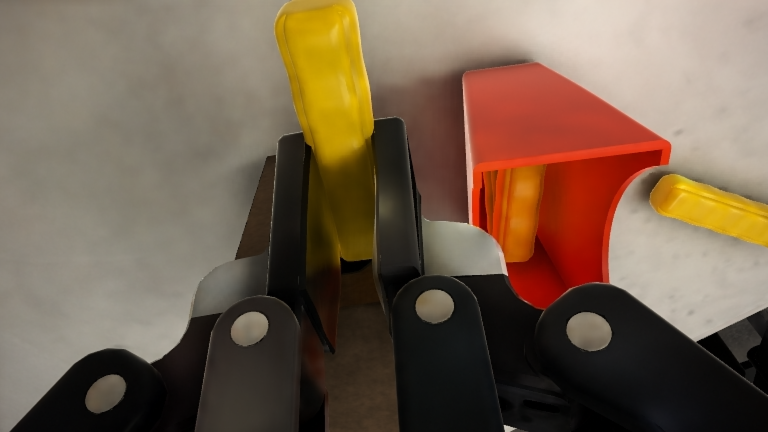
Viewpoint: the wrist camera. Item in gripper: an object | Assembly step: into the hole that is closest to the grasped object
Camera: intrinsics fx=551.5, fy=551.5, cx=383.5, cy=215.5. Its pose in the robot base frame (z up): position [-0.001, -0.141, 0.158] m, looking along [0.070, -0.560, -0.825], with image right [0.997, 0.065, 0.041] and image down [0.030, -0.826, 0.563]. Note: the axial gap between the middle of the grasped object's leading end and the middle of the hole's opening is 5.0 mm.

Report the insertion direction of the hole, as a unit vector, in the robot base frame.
[0.22, -0.97, 0.00]

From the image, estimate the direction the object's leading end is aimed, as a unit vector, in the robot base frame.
[0.21, -0.97, -0.09]

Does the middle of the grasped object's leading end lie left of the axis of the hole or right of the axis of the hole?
right

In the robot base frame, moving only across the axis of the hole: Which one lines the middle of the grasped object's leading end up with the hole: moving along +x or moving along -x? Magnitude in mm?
6 mm -x

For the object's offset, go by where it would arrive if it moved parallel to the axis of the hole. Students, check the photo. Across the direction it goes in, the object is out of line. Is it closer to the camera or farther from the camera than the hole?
Closer

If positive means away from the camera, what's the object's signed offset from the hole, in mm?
-5 mm

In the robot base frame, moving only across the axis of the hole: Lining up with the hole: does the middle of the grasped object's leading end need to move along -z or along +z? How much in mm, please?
4 mm -z

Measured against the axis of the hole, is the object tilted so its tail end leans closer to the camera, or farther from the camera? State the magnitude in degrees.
5 degrees closer

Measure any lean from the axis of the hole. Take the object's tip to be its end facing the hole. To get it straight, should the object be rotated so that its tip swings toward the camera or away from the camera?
Toward the camera
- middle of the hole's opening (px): [342, 255]
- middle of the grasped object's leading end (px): [365, 246]
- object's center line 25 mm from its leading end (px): [343, 150]
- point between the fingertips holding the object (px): [349, 164]
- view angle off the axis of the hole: 53 degrees
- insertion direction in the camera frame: [0.16, 0.81, 0.56]
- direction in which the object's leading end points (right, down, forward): [0.14, 0.76, 0.63]
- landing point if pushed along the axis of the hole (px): [369, 263]
